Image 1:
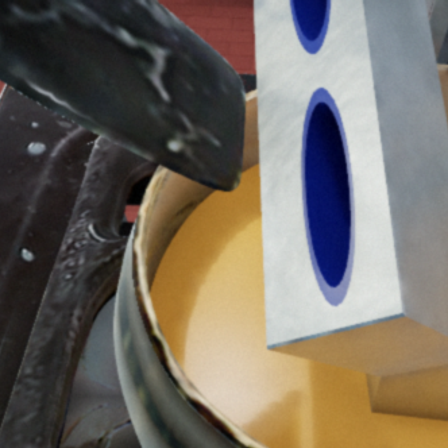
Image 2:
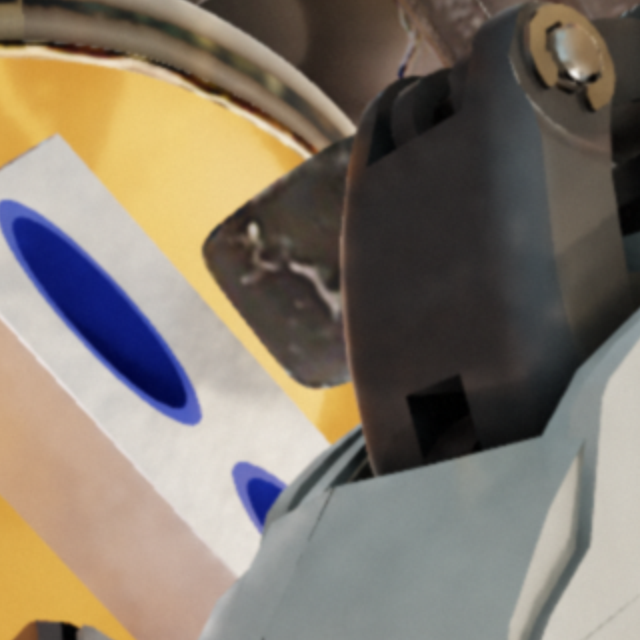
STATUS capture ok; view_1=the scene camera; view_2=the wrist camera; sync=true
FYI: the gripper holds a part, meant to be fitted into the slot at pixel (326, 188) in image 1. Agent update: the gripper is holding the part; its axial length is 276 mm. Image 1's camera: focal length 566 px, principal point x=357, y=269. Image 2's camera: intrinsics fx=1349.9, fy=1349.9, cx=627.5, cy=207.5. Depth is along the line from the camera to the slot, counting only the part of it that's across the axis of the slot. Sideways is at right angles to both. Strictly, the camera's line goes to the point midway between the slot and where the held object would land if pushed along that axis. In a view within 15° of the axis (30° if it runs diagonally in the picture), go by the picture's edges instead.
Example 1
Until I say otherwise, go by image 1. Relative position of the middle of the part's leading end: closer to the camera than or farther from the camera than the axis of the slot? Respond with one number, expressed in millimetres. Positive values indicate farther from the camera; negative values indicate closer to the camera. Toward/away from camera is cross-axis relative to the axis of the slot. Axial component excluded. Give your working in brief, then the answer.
Image 1: leading end at x=244, y=136, slot at x=326, y=188
Image 2: leading end at x=247, y=324, slot at x=101, y=313
Let g be the gap along the axis, d the offset away from image 1's camera, and s the offset downward in image 1
s ≈ 1.2 mm
In image 1 it looks 22.4 mm out along the axis: 0.65 g + 0.76 d - 0.01 s = 22.4
In image 2 it looks 19.4 mm across the axis (down is positive): 0.79 d - 0.62 s = 19.4
Solving: g = 4.7 mm, d = 25.5 mm
Final answer: +25.5
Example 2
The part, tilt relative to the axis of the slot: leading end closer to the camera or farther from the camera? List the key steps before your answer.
If it were straight, the part would be seen about 50° from end-on
It's seen about 59° from end-on
Its tail end leans 59 - 50 = 9° farther from the camera, so its leading end points closer to the camera
Final answer: Closer
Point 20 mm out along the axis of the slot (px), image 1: x=268, y=146
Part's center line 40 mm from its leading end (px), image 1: x=77, y=26
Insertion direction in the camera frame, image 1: [0.49, 0.27, 0.83]
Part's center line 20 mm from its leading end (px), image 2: x=311, y=288
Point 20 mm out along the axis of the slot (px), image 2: x=144, y=274
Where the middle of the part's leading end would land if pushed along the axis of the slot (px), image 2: x=236, y=332
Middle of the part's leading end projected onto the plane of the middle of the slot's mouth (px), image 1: x=257, y=145
